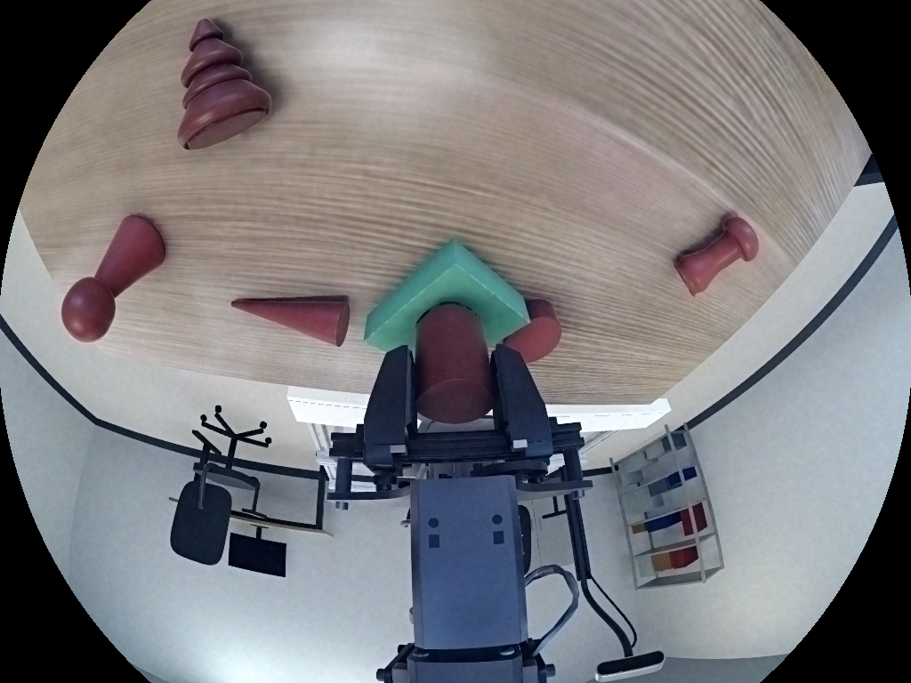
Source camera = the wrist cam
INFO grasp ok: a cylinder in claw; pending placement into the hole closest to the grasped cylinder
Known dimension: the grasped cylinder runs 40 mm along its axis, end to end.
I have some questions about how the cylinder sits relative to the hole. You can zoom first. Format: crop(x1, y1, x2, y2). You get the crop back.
crop(370, 250, 560, 440)
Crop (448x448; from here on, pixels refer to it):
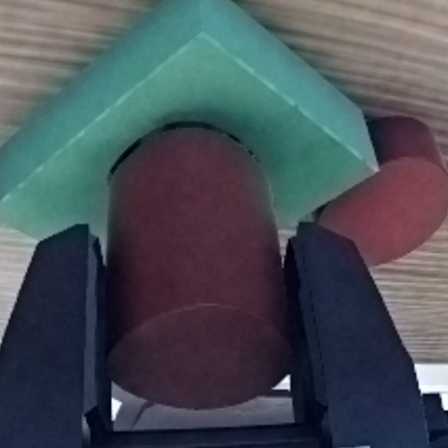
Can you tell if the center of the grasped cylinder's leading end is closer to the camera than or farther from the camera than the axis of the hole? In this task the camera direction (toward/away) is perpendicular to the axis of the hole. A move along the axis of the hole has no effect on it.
Closer
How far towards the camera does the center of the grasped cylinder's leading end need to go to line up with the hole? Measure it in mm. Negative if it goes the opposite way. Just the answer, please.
-6.1
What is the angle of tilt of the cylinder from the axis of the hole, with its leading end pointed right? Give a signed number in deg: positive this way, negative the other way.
0
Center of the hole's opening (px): (189, 190)
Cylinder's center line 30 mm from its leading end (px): (204, 317)
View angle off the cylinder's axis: 50 degrees
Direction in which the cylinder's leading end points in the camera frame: [-0.08, -0.78, 0.62]
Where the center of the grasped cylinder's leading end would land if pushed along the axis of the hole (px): (190, 172)
